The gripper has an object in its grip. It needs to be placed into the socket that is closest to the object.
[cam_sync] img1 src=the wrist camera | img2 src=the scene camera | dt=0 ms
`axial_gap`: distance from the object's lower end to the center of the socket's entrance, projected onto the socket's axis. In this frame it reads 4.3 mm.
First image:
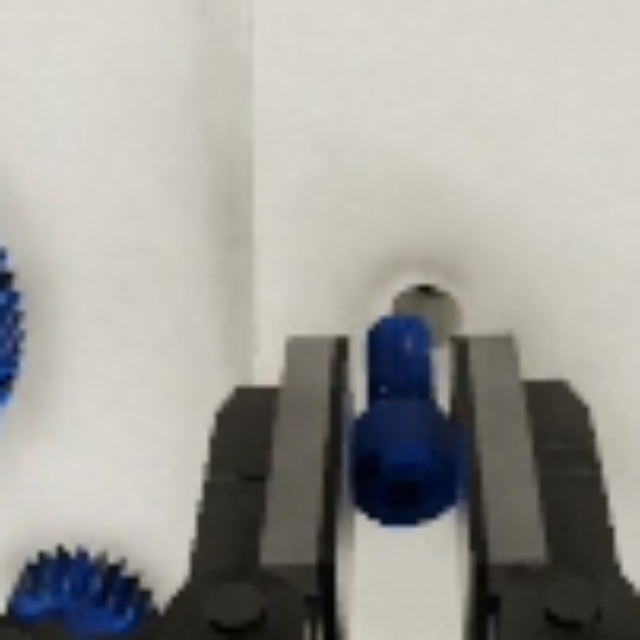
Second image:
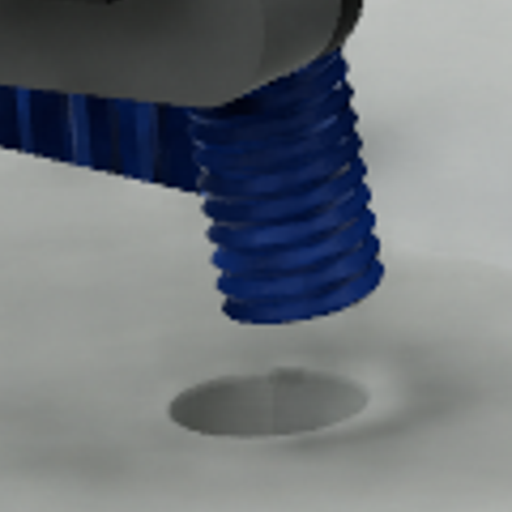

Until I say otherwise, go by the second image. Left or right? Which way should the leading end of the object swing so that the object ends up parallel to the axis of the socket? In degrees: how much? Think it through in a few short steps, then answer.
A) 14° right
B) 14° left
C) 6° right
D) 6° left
Leading end at [303, 292]
10 mm back along its center line: [266, 89]
If it were straight, that would be at [287, 85]
The difference has a component of 21.2 px left
At about 21.95 px/mm, that's 21.2 / 21.95 = 1.0 mm
Its back end leans asin(1.0 / 10) = 6° that way, so its leading end points right
Answer: D
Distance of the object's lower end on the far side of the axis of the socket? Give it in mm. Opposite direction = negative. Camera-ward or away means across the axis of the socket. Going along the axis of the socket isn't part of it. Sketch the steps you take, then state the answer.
The second image: leading end at [303, 292], socket at [269, 399]
The first image: leading end at [398, 339], socket at [424, 319]
Let g be the gap along the axis, d the offset away from the second image's camera, and s the offset to the right in the second image
s ≈ 1.9 mm
In the second image it looks 4.8 mm out along the axis: 0.94 g + 0.33 d = 4.8
In the first image it looks -2.9 mm across the axis (right is positive): -0.66 d - 0.75 s = -2.9
Solving: g = 4.3 mm, d = 2.2 mm
Answer: 2.2
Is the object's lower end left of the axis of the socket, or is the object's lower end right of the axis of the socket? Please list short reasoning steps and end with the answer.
Leading end at [303, 292], socket at [269, 399]
Gap along the axis ≈ 4.3 mm
Pushed straight in, it lands at [309, 380]
Its miss has a component of 42.1 px right
Scale that way ≈ 21.7 px/mm
Offset = 42.1 / 21.7 = 1.9 mm
Answer: right
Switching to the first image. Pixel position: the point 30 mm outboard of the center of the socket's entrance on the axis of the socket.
[412, 470]
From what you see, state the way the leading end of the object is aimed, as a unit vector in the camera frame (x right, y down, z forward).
[-0.01, -0.37, 0.93]
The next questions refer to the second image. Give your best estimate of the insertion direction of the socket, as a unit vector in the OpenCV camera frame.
[0.06, 0.95, 0.31]
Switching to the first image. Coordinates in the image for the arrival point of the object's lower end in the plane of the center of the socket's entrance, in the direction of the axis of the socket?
[400, 319]
